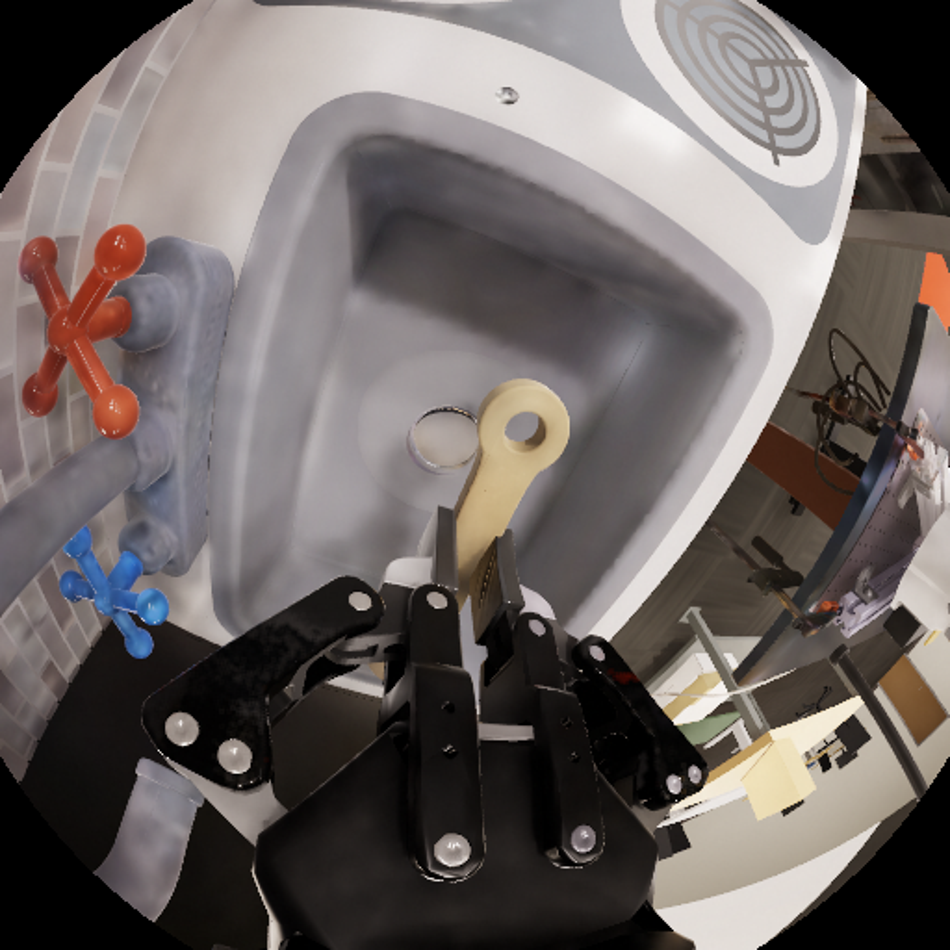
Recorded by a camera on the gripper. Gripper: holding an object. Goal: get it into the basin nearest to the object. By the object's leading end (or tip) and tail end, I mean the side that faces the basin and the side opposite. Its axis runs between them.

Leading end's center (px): [448, 572]
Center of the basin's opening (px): [445, 514]
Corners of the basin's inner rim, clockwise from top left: [341, 118], [758, 332], [506, 698], [235, 629]
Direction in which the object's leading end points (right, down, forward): [-0.05, -0.45, 0.89]
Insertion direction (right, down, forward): [-0.06, -0.46, 0.89]
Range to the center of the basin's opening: 13.8 cm
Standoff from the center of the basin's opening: 4 mm
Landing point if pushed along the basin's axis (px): [448, 566]

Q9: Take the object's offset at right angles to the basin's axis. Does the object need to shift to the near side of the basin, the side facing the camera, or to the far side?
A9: near

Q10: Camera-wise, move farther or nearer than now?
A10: Nearer

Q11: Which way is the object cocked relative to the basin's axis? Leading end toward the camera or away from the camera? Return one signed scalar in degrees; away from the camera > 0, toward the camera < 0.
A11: 0
